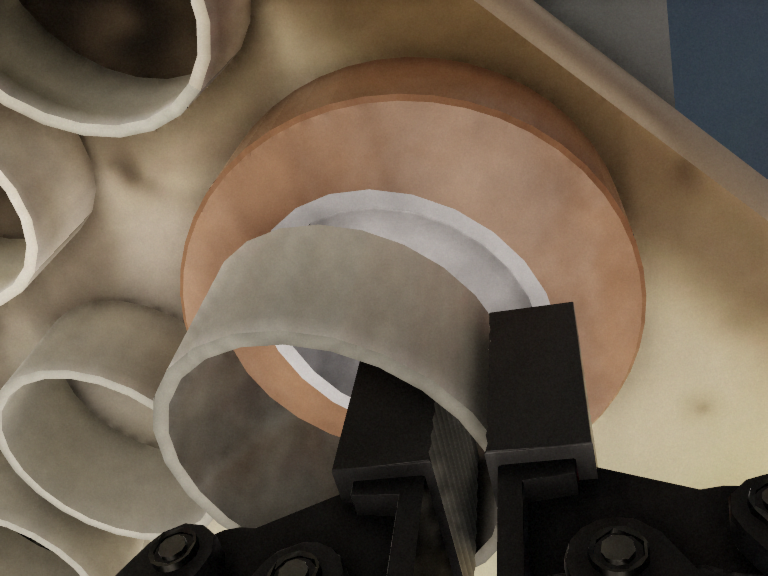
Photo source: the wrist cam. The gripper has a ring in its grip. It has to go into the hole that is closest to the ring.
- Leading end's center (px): (361,350)
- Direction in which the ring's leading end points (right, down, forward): [0.11, -0.54, 0.84]

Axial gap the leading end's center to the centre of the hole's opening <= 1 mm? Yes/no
No
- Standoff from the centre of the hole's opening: 13.8 mm
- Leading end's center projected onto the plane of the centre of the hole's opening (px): (374,285)

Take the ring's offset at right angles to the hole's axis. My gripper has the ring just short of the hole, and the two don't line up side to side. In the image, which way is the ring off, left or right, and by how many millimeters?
Left, 4.6 mm

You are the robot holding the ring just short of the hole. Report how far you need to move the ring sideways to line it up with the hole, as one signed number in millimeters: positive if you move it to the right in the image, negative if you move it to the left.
+4.6 mm

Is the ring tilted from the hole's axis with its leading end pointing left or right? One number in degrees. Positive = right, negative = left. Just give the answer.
+1

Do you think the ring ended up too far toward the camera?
Yes

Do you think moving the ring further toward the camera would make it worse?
Yes
